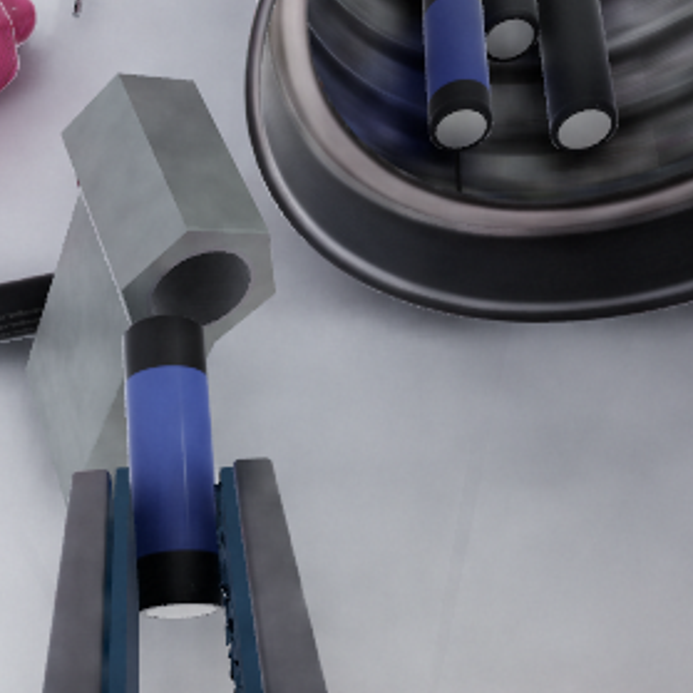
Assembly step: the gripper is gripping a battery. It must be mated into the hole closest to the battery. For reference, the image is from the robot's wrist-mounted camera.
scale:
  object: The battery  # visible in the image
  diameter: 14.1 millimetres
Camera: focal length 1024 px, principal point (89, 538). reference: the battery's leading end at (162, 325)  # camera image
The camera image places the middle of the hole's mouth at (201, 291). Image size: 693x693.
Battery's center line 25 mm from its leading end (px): (171, 462)
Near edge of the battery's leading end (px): (152, 308)
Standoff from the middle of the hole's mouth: 1.5 mm
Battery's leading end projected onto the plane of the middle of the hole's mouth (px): (160, 319)
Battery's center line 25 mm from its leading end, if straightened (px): (207, 438)
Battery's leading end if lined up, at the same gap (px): (203, 297)
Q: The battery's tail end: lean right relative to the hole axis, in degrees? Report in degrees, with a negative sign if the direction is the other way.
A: -17
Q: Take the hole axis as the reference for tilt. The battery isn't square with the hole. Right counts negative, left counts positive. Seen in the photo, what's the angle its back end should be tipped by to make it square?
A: -17°
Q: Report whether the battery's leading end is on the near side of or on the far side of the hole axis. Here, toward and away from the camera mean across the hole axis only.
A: Far side
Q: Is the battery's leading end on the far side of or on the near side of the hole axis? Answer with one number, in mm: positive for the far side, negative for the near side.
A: 2.3
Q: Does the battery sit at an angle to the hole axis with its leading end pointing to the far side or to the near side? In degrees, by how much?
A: Near side, 11°
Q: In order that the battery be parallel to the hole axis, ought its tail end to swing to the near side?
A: Yes
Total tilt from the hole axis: 20°
